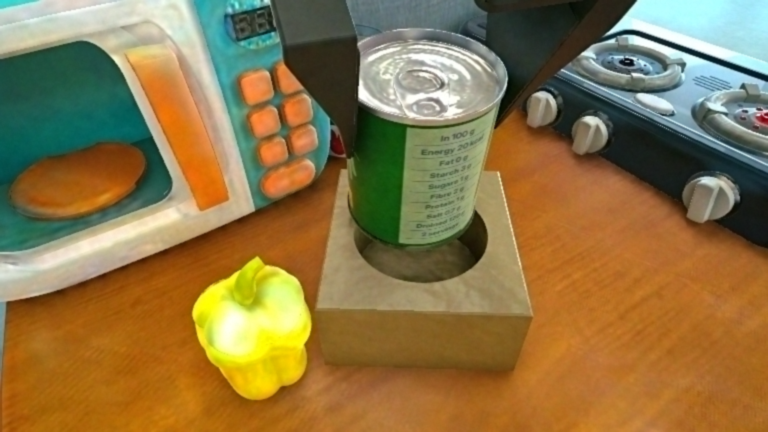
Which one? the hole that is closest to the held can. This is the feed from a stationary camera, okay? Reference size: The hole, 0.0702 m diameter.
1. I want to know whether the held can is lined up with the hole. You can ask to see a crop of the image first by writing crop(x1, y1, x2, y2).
crop(240, 50, 580, 390)
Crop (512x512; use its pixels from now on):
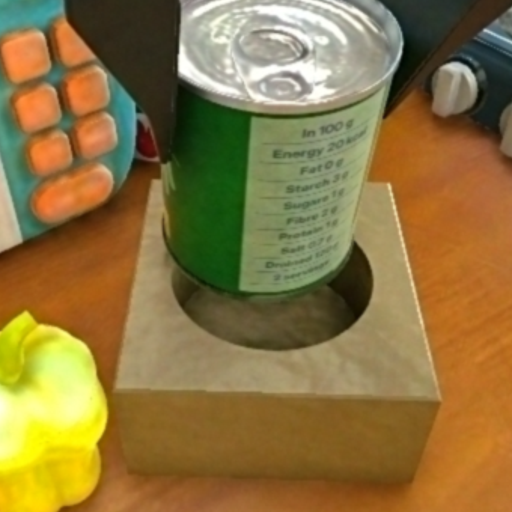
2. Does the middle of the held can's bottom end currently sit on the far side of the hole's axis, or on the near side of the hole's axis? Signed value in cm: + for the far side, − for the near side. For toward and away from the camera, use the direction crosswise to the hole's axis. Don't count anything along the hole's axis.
1.61
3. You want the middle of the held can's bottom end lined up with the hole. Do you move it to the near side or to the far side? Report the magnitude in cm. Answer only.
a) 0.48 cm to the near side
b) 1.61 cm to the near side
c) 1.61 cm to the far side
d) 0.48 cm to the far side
b
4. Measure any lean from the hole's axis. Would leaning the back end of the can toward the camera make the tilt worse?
Yes
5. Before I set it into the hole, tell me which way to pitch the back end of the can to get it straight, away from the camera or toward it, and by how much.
Away from the camera by 6.2°
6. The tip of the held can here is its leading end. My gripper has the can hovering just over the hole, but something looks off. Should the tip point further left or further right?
Further right.
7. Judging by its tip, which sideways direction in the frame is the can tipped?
Left
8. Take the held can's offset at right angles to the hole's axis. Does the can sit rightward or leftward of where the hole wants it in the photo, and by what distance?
Leftward, 5.6 mm
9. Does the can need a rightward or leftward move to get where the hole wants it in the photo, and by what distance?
Rightward, 5.6 mm
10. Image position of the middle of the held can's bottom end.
[257, 227]
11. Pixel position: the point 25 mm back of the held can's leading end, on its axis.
[262, 175]
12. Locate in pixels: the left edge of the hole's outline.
[171, 266]
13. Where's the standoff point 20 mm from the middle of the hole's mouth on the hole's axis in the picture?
[273, 228]
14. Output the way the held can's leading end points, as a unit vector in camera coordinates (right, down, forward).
[-0.02, 0.66, 0.75]
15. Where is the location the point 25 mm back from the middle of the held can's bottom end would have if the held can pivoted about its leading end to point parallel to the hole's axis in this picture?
[259, 170]
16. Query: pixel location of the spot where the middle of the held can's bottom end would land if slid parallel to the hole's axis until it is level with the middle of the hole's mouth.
[257, 240]
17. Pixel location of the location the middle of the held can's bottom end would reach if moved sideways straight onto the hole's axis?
[272, 258]
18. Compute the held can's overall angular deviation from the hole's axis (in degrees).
6.6°
